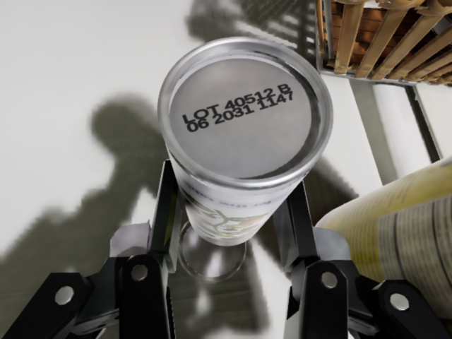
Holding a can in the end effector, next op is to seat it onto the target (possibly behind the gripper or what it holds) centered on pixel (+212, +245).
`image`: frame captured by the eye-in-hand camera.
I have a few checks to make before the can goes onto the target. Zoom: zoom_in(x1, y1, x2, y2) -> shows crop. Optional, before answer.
zoom_in(100, 50, 370, 320)
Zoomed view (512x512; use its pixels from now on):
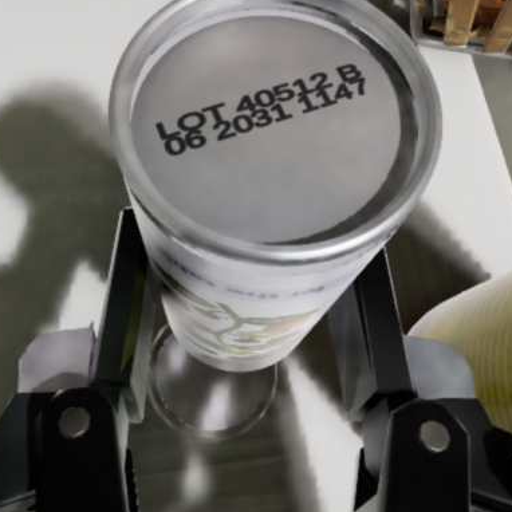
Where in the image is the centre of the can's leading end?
(239, 295)
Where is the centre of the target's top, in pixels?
(213, 370)
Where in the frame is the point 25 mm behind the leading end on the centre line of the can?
(245, 267)
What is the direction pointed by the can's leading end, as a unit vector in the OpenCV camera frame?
[-0.05, 0.37, 0.93]
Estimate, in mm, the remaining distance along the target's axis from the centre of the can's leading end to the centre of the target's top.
Can't tell exactly when looking along the axis: roughly 18 to 36 mm. A look from the side would help.
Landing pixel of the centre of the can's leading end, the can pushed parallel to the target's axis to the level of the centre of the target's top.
(226, 314)
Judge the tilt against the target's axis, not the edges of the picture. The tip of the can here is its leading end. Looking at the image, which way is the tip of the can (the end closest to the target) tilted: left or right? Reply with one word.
right
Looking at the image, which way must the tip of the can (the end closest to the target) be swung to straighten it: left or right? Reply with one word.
left
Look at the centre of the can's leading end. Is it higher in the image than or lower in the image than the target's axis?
higher
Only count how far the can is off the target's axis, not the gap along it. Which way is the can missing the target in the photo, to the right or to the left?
It's missing it to the right.
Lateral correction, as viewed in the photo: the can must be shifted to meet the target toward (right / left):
Left
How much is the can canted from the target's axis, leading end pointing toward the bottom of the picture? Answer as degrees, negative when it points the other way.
+0.9
